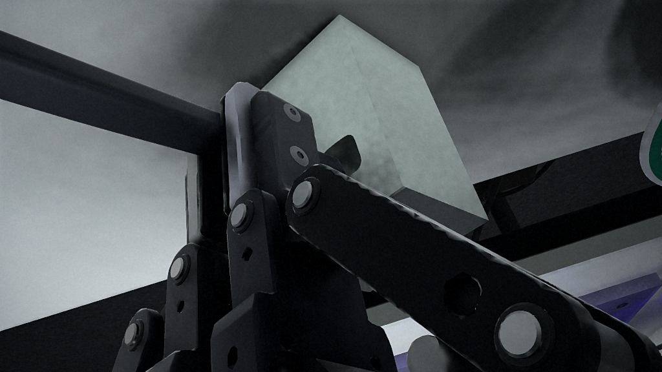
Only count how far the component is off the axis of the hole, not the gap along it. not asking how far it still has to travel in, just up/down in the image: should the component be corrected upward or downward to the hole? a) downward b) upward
b
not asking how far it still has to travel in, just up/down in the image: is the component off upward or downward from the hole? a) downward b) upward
a
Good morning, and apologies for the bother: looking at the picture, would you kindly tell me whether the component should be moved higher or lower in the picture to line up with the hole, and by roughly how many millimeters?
Higher, by 5.1 mm
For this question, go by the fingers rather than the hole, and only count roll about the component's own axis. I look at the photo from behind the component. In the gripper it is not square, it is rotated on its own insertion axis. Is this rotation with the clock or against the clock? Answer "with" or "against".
against
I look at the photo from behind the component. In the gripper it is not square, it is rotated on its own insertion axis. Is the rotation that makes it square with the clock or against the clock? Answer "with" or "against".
with
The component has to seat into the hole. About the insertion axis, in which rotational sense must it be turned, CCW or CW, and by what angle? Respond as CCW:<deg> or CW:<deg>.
CW:9
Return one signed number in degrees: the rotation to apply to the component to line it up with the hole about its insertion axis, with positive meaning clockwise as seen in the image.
9
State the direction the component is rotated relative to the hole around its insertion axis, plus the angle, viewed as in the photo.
counterclockwise, 9°
